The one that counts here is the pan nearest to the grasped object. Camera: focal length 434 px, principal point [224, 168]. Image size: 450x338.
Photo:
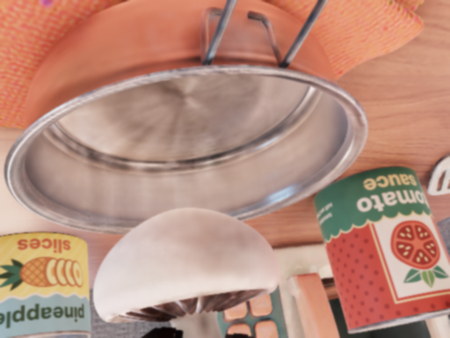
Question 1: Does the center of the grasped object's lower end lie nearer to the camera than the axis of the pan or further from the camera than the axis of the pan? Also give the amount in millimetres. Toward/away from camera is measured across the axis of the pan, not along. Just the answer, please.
7.3 mm nearer
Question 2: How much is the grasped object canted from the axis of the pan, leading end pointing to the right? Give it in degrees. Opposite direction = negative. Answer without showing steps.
-1
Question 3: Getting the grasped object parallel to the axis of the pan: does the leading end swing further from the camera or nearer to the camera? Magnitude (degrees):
3 deg further
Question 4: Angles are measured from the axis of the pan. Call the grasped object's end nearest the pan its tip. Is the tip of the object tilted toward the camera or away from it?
toward
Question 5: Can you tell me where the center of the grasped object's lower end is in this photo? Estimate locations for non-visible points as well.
[178, 211]
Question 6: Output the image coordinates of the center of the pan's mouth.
[193, 179]
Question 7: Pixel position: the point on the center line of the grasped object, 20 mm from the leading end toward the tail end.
[189, 288]
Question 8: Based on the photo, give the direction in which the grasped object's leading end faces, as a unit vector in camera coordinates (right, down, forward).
[-0.18, -0.91, 0.36]
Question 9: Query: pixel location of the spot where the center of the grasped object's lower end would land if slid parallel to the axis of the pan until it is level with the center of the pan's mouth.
[172, 171]
